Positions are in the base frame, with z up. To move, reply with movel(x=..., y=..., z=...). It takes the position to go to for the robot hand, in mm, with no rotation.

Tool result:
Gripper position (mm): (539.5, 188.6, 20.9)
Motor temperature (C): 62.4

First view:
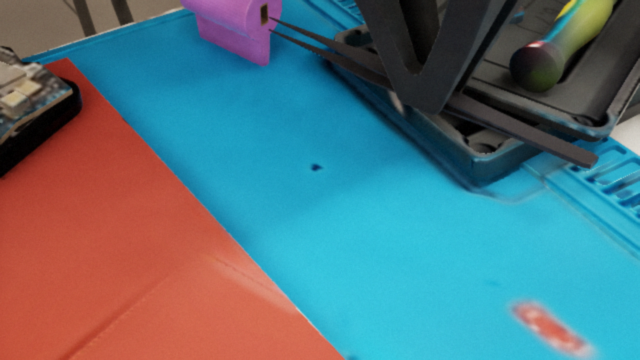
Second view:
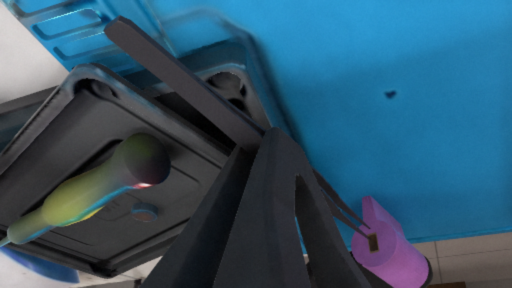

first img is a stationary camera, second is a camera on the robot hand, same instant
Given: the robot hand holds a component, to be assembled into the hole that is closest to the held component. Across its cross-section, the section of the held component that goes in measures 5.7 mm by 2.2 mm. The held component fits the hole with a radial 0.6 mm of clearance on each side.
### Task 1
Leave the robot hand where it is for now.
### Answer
movel(x=539.5, y=188.6, z=20.9)
